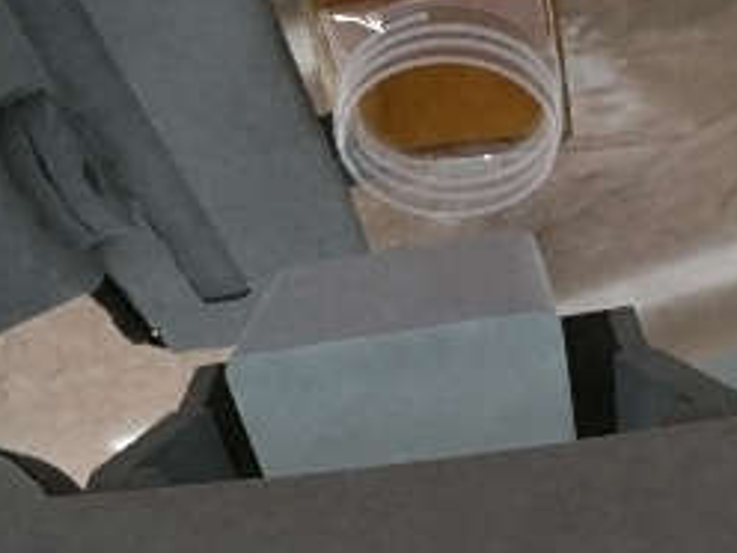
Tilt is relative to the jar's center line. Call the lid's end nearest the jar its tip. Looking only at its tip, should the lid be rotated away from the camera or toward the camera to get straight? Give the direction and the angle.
Toward the camera, 25°

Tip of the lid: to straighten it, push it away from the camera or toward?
Toward

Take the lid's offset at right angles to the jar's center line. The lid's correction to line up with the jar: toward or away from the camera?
Toward

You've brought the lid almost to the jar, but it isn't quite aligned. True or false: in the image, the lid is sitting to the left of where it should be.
True
